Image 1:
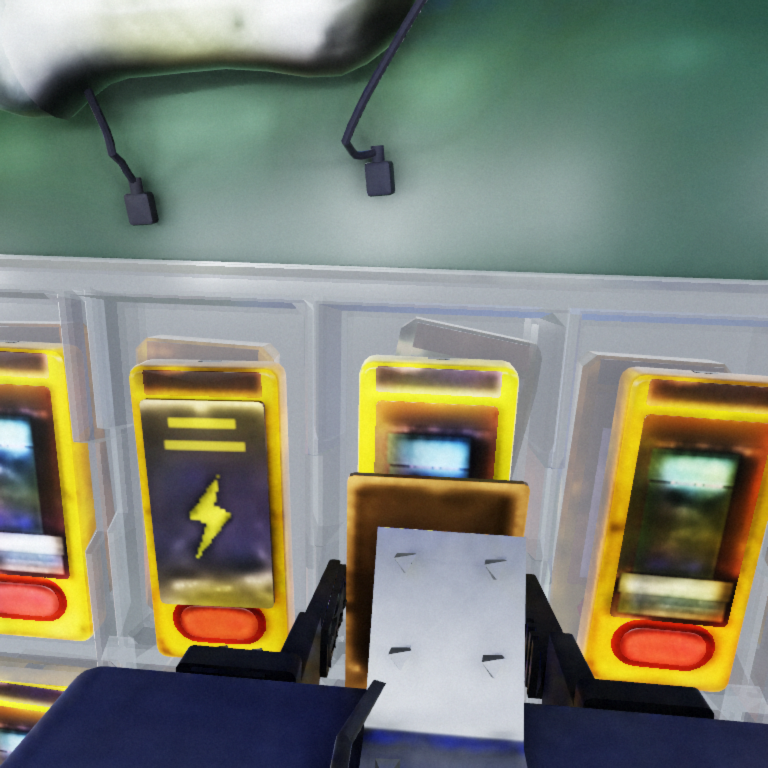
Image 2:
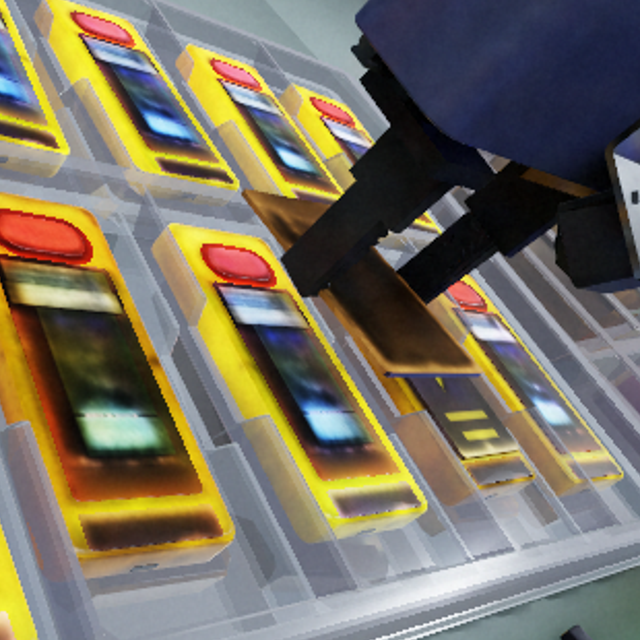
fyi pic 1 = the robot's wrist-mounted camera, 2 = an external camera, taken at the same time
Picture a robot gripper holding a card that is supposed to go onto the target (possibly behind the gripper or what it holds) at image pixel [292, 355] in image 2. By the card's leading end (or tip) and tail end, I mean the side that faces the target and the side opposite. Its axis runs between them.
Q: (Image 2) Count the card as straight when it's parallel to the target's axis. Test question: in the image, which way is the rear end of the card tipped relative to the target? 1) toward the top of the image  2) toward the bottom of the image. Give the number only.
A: 1
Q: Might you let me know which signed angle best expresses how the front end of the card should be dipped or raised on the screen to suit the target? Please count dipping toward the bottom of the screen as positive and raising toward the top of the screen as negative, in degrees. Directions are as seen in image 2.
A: -6°
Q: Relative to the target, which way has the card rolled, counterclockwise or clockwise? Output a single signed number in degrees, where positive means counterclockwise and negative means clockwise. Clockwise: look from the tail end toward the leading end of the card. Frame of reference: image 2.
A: -1
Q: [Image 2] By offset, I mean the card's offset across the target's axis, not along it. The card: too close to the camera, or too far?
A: Too far
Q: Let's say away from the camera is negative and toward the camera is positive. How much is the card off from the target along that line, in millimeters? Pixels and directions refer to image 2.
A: -2.0 mm
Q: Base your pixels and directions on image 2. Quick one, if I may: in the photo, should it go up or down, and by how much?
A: Down, 3.8 mm
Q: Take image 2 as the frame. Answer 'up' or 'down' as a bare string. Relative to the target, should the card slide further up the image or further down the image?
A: down
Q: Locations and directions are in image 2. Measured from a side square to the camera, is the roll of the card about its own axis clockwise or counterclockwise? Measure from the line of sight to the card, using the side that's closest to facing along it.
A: Clockwise
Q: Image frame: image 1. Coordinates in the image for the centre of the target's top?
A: (430, 527)
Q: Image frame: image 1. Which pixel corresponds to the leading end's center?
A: (430, 594)
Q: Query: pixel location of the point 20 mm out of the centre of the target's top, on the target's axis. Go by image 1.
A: (430, 554)
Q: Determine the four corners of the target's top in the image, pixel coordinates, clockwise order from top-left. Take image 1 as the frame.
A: (359, 361), (520, 368), (493, 673), (353, 662)
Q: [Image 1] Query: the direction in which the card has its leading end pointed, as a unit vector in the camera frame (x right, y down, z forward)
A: [0.05, -0.34, 0.94]
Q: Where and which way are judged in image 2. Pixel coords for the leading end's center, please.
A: (355, 281)
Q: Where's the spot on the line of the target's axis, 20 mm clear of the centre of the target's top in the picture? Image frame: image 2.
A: (328, 322)
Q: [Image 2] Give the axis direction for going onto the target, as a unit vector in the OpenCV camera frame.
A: [-0.52, 0.66, 0.55]
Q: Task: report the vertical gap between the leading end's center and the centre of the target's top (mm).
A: 37.6
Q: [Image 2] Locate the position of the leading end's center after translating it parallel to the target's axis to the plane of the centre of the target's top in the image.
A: (287, 346)
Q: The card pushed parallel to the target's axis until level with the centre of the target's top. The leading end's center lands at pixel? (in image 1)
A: (429, 537)
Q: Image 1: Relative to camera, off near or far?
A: Far
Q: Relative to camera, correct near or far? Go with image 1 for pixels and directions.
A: Near
